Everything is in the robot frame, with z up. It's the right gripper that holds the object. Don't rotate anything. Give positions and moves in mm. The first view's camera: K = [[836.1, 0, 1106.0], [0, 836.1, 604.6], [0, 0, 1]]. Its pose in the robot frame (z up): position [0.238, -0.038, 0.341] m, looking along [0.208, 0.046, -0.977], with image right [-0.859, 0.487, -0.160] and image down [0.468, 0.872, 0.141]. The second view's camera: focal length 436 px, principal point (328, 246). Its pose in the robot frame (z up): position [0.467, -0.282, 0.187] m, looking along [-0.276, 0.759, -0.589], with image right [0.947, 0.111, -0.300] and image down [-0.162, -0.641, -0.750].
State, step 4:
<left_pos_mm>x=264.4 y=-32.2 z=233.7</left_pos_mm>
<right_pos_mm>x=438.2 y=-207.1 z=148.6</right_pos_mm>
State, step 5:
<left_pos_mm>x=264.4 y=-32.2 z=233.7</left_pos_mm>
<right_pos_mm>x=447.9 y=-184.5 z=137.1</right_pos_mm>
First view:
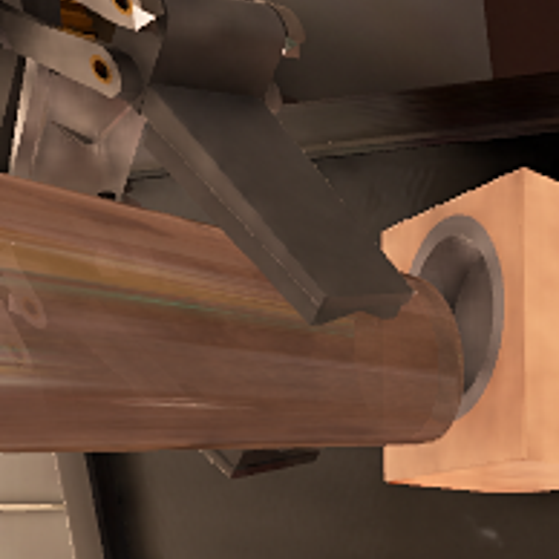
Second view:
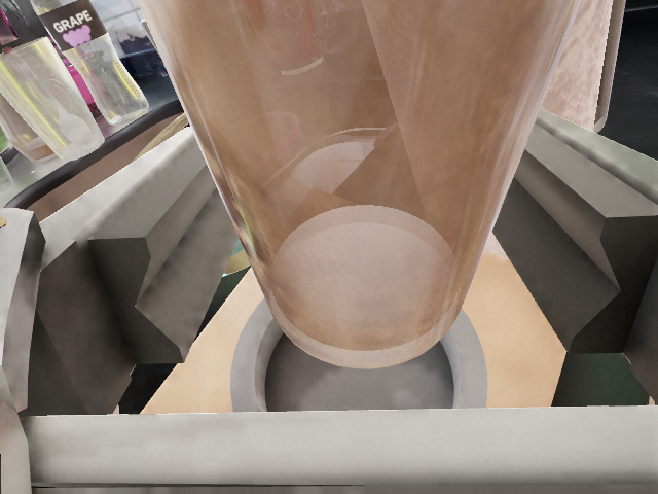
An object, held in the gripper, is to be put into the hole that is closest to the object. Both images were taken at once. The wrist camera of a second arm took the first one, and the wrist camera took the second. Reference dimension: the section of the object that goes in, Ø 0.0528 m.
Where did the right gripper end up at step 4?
x=438.2 y=-207.1 z=148.6
